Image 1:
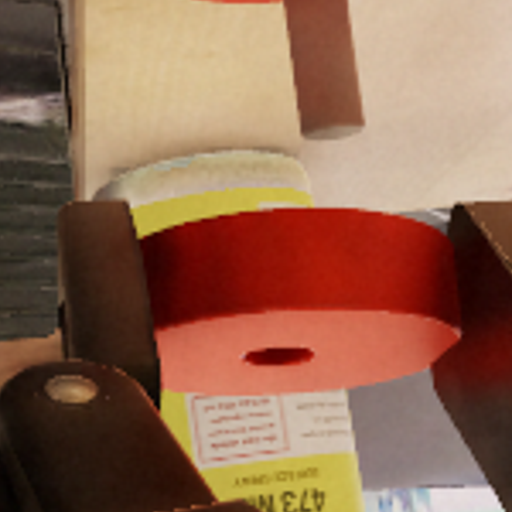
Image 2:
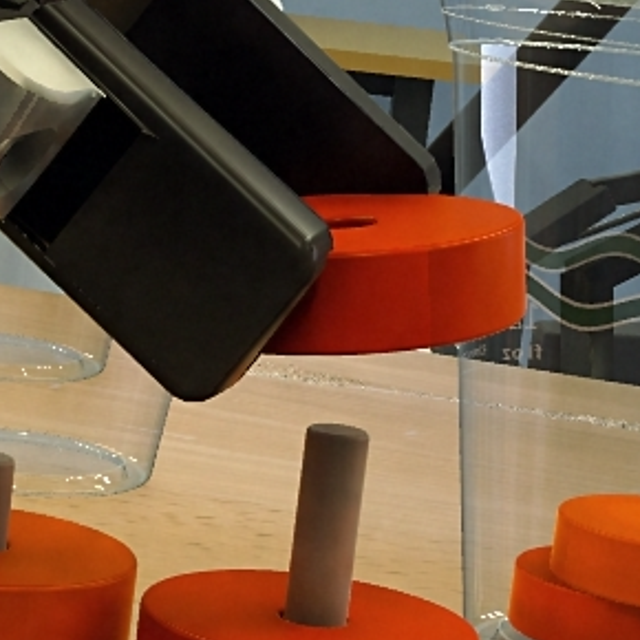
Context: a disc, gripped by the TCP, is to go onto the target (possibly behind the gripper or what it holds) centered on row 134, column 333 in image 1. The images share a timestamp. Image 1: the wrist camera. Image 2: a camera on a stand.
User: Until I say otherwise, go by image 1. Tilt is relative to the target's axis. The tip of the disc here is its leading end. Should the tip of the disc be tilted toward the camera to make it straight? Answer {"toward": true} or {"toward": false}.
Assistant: {"toward": true}
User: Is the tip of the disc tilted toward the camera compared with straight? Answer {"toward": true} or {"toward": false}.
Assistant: {"toward": false}
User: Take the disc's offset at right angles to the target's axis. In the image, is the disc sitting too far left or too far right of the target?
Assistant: Left
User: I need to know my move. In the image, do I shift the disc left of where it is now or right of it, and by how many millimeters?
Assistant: Right of it, 8 mm
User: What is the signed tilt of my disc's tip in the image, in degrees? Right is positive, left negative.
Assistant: 3°
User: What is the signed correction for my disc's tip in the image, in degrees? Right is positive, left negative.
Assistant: -3°
